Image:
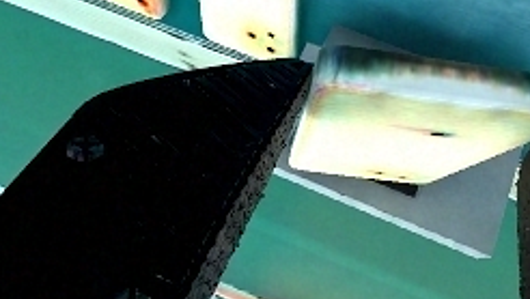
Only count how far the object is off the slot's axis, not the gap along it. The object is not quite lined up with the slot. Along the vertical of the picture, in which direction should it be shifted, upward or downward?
Upward

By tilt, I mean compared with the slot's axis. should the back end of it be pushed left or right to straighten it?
left

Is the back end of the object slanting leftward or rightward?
It slants rightward.

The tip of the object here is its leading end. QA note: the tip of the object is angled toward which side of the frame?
Left

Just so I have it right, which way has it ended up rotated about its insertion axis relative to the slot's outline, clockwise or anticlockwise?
Anticlockwise

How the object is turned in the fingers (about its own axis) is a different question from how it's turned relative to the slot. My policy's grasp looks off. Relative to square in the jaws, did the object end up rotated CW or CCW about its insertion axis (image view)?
CCW

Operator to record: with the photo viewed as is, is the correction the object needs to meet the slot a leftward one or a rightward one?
Leftward
